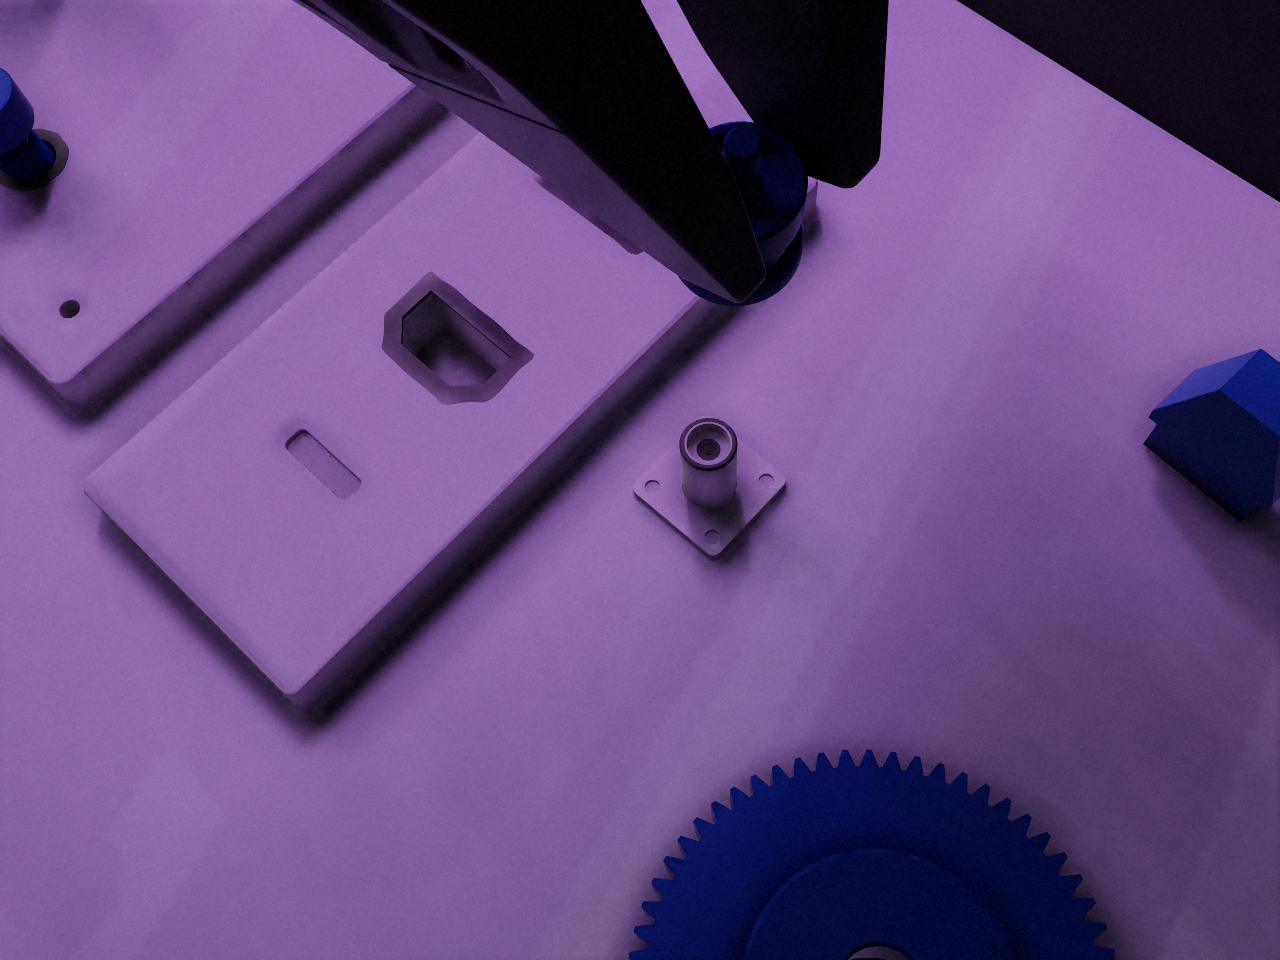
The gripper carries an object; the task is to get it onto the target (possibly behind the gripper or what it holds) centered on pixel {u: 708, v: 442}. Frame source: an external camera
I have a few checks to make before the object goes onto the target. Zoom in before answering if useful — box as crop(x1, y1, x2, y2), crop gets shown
crop(550, 0, 1130, 580)
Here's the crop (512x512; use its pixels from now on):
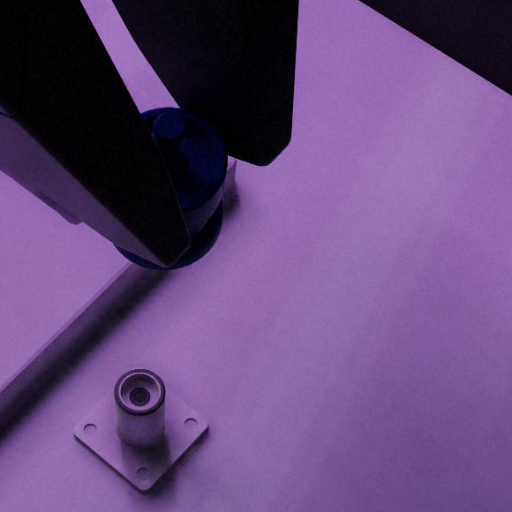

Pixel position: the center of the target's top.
(139, 391)

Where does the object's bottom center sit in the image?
(164, 218)

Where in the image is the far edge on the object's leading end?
(163, 165)

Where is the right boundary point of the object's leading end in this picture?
(223, 218)

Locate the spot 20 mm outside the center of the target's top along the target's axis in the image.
(138, 334)

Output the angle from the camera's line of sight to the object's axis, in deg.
26°

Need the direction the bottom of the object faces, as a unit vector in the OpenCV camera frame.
[0.04, 0.28, 0.96]

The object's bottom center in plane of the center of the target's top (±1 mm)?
No

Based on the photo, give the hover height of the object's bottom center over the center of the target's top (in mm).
49.9 mm

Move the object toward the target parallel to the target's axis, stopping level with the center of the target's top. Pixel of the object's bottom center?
(161, 387)

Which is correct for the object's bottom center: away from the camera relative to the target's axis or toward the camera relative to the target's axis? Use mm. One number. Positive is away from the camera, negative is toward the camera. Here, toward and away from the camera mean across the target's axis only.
0.6

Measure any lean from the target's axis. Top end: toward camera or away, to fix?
away

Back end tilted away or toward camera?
toward

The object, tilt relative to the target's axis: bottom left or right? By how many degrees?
Left, 1°
